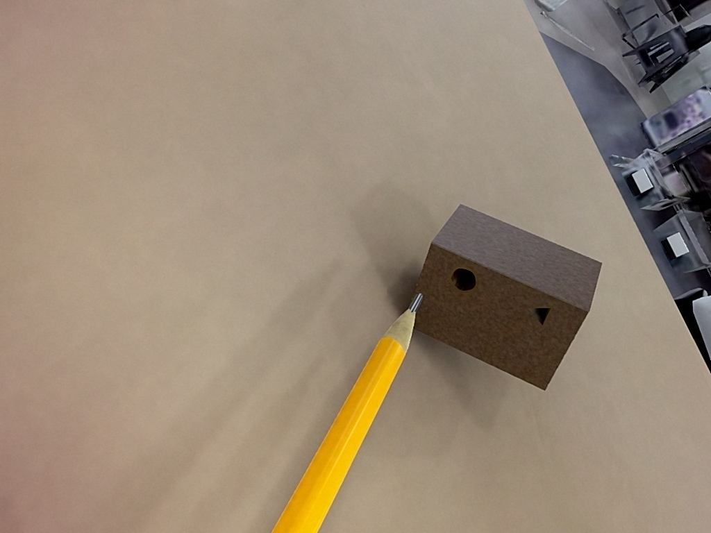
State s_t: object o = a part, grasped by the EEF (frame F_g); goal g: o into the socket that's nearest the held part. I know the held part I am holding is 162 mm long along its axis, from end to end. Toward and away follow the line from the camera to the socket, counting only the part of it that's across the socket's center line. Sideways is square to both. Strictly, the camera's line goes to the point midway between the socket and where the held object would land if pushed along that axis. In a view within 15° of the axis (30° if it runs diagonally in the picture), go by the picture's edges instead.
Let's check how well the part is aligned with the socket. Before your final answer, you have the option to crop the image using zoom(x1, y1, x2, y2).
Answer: zoom(370, 190, 530, 350)
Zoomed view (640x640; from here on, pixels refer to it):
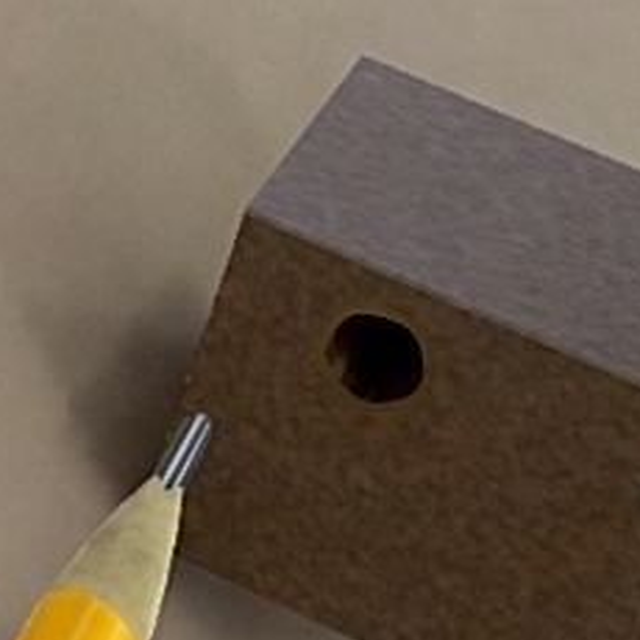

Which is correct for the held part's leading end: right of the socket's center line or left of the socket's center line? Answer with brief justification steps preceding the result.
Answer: Leading end at (202, 417), socket at (374, 359)
Gap along the axis ≈ 16.2 mm
Pushed straight in, it lands at (277, 308)
Its miss has a component of 108.7 px left
Scale that way ≈ 13.91 px/mm
Offset = 108.7 / 13.91 = 7.8 mm
So: Left

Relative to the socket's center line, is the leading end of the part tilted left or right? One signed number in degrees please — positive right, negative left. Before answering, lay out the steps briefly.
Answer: Leading end at (202, 417)
20 mm back along its center line: (113, 586)
If it were straight, that would be at (94, 575)
The difference has a component of 22.3 px right
At about 16.26 px/mm, that's 22.3 / 16.26 = 1.4 mm
Its back end leans asin(1.4 / 20) = 4° that way, so its leading end points left
So: -4
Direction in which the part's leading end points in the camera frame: [0.36, -0.49, 0.80]
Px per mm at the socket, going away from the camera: 11.6
